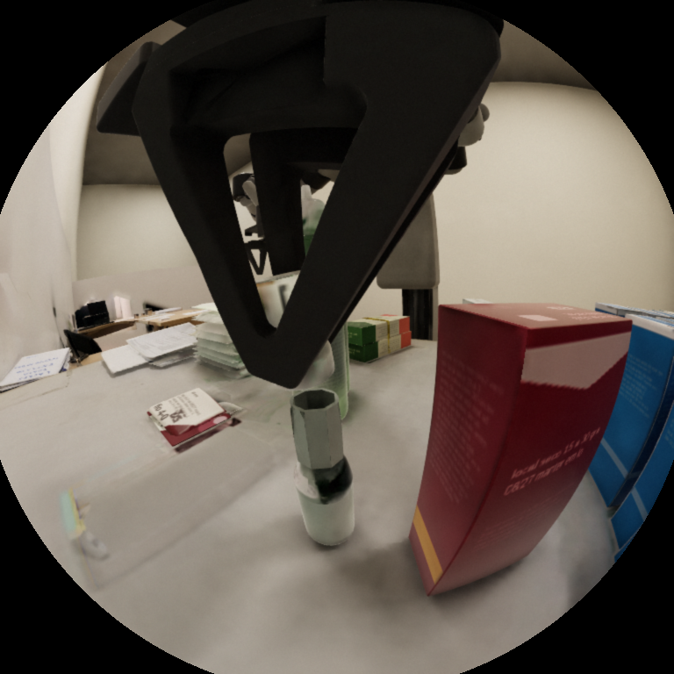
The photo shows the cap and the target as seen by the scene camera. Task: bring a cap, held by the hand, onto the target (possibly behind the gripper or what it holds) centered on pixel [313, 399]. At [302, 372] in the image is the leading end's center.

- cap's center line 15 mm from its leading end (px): [291, 326]
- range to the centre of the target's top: 8.1 cm
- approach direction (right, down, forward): [0.06, 0.97, 0.22]
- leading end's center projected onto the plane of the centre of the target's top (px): [306, 401]
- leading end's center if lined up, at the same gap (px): [311, 370]
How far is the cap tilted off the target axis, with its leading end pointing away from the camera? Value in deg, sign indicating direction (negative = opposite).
5
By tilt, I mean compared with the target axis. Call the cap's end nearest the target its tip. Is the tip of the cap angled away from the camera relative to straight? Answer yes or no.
yes
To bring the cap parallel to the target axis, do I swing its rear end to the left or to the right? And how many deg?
8° right
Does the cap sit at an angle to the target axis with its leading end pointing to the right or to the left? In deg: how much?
8° right
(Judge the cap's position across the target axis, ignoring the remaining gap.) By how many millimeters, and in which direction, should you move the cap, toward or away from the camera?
1.2 mm away from the camera
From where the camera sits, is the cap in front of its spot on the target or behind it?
in front
